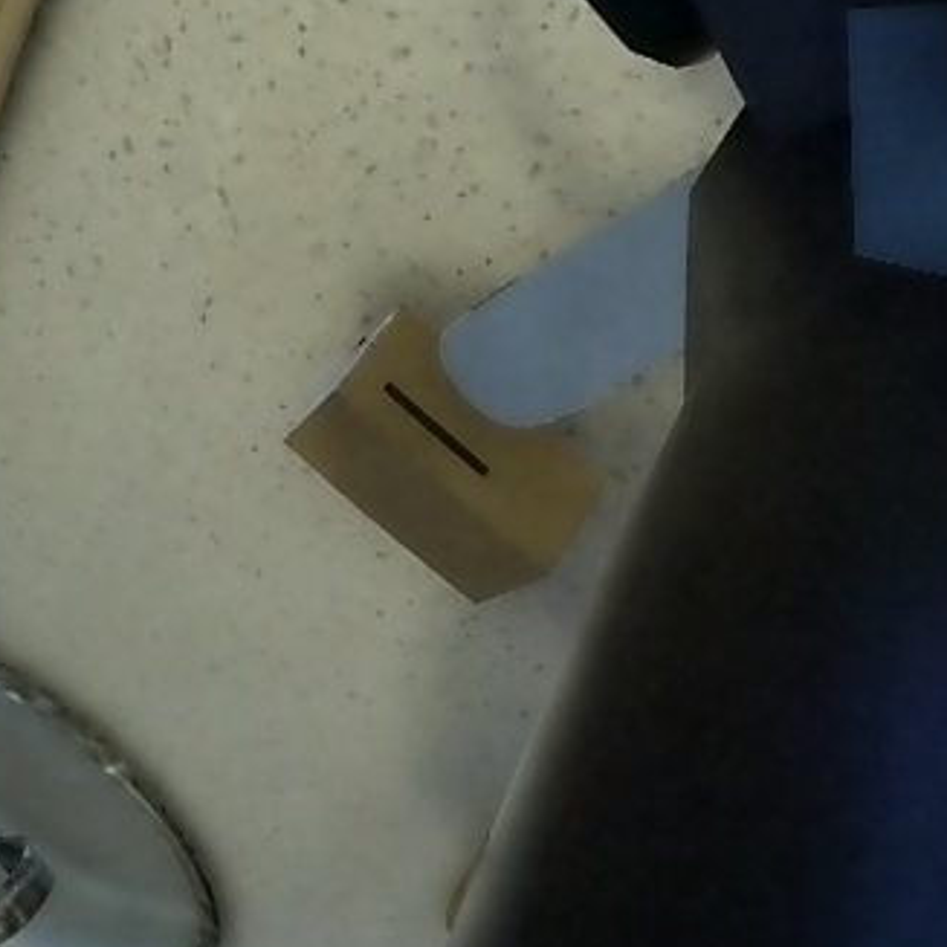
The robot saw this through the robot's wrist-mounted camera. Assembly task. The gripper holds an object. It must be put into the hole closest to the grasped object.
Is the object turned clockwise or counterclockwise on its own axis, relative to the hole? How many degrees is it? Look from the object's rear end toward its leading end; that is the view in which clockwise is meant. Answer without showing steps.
4° clockwise
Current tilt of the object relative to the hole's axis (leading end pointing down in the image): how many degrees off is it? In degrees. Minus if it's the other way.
5
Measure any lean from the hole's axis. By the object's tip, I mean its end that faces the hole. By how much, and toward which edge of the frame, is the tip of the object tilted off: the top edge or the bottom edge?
5° toward the bottom edge
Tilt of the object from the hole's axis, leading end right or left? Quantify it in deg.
6° left
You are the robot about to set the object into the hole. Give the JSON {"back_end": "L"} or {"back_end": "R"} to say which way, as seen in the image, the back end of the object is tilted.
{"back_end": "R"}
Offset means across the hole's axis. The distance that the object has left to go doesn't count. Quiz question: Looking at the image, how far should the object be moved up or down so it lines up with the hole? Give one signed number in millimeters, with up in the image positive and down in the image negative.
-3.1 mm
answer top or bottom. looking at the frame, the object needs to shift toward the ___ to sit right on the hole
bottom
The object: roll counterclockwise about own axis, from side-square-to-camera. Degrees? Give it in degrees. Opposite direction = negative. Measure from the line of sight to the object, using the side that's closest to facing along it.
14
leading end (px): (464, 396)
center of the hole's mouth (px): (436, 430)
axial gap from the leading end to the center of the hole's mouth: 16.9 mm
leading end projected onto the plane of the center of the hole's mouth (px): (438, 416)
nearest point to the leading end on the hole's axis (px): (463, 411)
